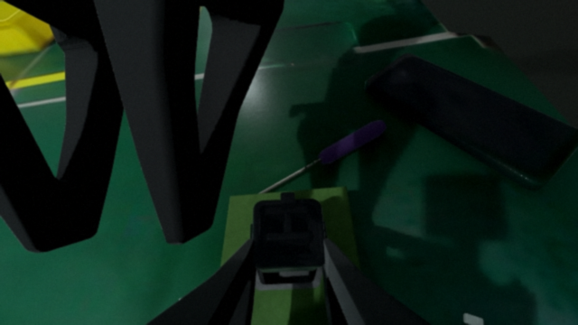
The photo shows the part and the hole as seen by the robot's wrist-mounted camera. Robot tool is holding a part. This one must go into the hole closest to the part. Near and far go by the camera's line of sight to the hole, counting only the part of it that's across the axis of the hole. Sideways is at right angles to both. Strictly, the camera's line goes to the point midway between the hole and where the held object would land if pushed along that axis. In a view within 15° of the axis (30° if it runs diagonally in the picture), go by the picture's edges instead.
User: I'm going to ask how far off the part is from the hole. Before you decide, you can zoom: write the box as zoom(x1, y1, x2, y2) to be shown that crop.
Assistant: zoom(230, 195, 360, 325)
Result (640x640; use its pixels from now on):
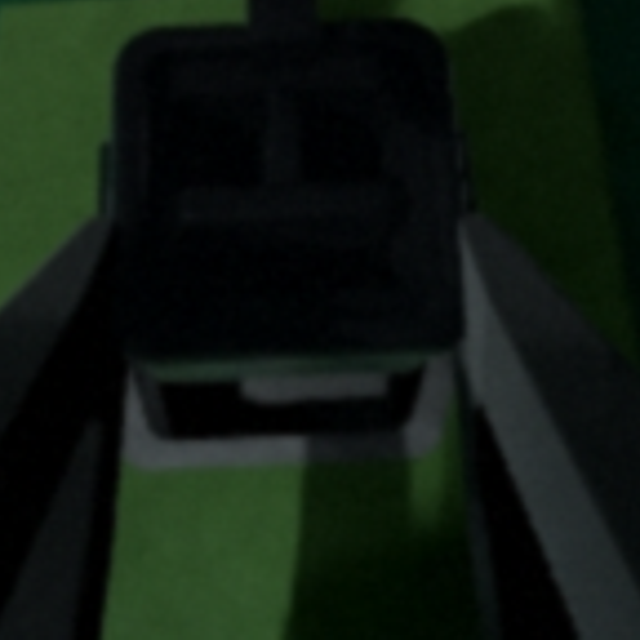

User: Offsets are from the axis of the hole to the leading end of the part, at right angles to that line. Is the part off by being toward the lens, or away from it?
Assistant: Toward the lens, 1.9 mm.

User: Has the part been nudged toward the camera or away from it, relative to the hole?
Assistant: Toward it

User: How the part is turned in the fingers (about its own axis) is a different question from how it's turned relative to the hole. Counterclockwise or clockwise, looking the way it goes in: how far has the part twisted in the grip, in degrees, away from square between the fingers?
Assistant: counterclockwise, 2 degrees

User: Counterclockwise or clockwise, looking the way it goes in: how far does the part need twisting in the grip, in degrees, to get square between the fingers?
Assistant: clockwise, 2 degrees

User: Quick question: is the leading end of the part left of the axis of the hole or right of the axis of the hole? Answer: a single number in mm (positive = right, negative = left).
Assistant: 3.1

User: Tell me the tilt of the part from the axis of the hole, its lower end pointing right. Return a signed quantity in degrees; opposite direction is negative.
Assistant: -6

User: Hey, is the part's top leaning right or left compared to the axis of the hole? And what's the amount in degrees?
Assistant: 6 degrees right

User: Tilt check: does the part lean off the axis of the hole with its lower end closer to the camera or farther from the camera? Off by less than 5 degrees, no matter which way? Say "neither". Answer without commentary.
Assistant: farther

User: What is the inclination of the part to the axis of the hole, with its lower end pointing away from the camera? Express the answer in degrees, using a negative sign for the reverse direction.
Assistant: 10
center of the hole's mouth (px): (277, 301)
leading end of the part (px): (281, 239)
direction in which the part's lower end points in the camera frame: [-0.03, 0.50, 0.86]
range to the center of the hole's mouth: 15.5 cm
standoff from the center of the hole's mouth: 22.0 mm
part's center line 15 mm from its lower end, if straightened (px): (257, 184)
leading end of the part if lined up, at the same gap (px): (245, 237)
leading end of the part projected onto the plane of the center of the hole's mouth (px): (309, 303)
